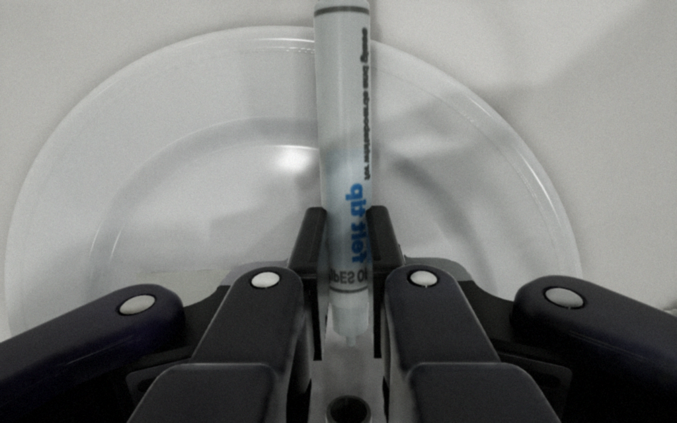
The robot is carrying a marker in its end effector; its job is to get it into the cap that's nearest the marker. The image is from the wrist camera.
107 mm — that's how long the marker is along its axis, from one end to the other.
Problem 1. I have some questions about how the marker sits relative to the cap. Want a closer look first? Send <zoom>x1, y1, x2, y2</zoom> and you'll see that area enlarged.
<zoom>200, 133, 490, 423</zoom>
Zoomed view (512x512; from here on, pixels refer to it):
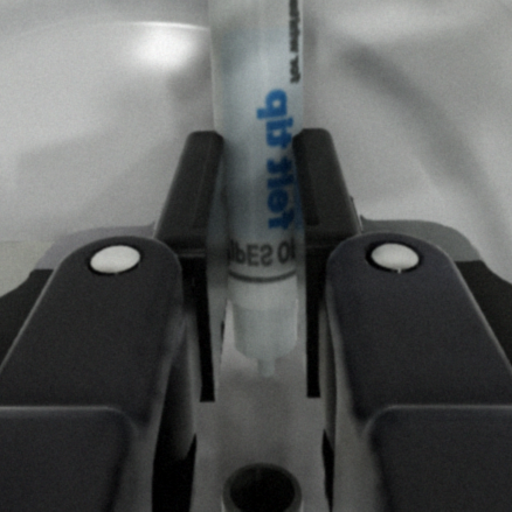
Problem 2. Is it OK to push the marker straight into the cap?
Not yet. Tilt the marker's rear end 6.5 degrees away from the viewer, pivoting on its leading end. Move the marker 0.0007 m to the left and 0.0034 m toward the viewer. Then push it straight in.
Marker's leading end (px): x=265, y=375
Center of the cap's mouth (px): x=262, y=490
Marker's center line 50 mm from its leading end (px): x=258, y=113
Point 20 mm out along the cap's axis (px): x=262, y=394
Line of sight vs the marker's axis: 50.6 degrees
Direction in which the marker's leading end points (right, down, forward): [0.03, 0.95, 0.31]
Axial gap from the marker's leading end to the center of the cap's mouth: 0.0215 m
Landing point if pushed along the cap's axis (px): x=265, y=477
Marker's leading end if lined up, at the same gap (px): x=262, y=386
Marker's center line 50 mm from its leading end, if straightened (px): x=265, y=105
